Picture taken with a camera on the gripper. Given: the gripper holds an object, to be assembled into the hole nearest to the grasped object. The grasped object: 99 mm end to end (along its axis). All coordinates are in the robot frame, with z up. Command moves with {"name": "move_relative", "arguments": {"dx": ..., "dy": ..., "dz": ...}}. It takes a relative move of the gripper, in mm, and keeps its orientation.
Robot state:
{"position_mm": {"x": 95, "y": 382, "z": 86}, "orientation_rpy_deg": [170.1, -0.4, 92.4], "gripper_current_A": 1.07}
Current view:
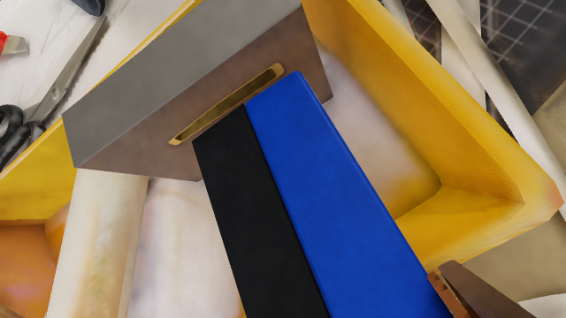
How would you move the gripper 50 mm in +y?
{"name": "move_relative", "arguments": {"dx": 0, "dy": 50, "dz": 0}}

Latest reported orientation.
[170.1, -0.4, 92.4]
